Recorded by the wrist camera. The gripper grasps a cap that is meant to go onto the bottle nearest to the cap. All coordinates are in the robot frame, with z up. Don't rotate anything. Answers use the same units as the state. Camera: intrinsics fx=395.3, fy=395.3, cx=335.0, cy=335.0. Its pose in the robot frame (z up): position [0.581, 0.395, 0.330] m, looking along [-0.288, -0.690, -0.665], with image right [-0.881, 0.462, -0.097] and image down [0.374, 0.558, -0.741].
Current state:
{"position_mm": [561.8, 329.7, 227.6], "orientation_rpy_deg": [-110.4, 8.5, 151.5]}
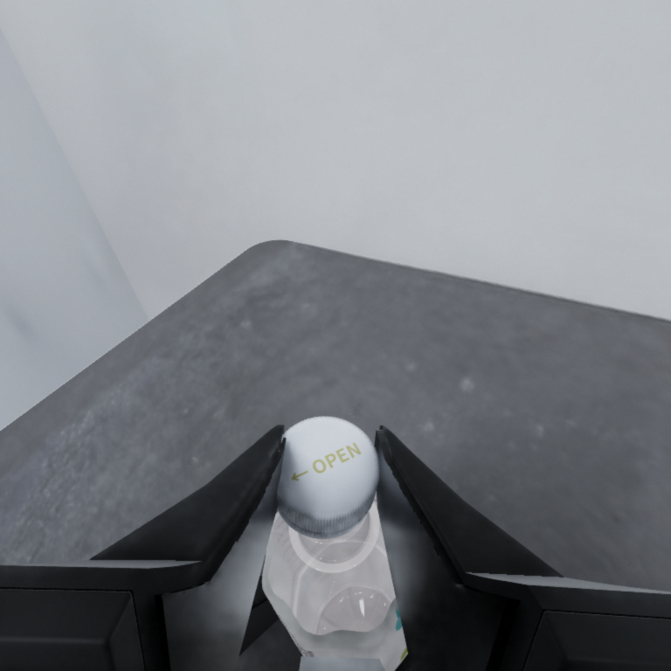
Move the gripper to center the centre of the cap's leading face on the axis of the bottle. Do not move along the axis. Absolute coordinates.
[561.2, 329.7, 227.6]

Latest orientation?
[-110.4, 8.5, 151.5]
